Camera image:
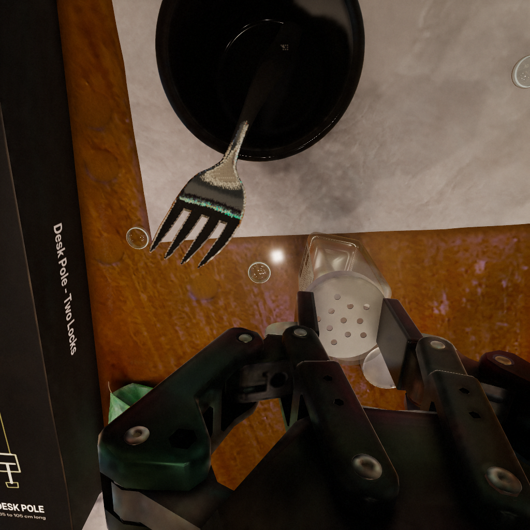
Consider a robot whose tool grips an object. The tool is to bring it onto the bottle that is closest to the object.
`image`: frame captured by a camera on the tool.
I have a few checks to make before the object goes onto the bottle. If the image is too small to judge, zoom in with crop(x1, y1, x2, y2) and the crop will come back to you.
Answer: crop(220, 150, 460, 390)
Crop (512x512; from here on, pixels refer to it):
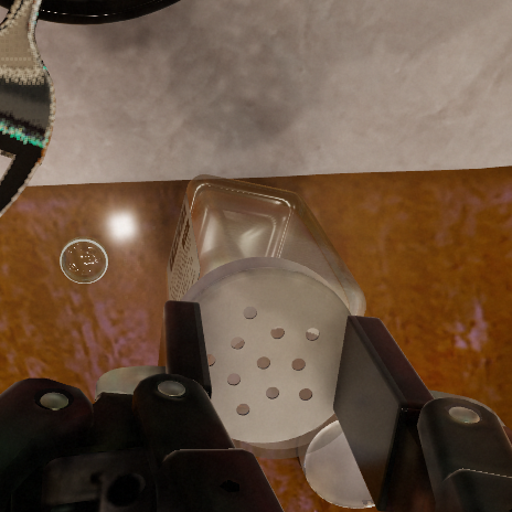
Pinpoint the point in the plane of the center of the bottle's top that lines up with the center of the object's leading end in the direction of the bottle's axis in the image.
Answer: (256, 337)
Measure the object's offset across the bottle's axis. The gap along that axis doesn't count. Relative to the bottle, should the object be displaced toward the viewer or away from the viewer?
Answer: Away from the viewer
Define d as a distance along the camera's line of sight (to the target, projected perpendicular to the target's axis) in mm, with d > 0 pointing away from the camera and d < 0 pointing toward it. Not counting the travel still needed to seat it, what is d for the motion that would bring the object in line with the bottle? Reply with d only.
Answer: 15.1
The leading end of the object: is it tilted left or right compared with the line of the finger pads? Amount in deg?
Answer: 0°
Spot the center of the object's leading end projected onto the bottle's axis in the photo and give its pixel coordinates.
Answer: (282, 397)
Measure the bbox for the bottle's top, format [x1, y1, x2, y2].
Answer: [198, 317, 363, 459]
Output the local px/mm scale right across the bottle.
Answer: 4.4
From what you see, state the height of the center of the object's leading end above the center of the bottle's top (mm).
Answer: 3.0
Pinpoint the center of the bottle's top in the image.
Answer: (280, 391)
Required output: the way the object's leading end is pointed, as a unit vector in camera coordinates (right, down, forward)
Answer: [0.05, -0.27, 0.96]
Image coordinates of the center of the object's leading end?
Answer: (258, 343)
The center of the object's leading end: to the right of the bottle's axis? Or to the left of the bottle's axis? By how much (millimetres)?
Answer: 1.6 mm left
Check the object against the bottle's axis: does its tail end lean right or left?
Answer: right
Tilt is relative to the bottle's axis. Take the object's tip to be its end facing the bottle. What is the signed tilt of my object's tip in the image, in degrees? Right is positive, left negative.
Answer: -2°
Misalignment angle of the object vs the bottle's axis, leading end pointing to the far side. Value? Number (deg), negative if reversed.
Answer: 5
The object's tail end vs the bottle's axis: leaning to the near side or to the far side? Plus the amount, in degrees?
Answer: 5° to the near side
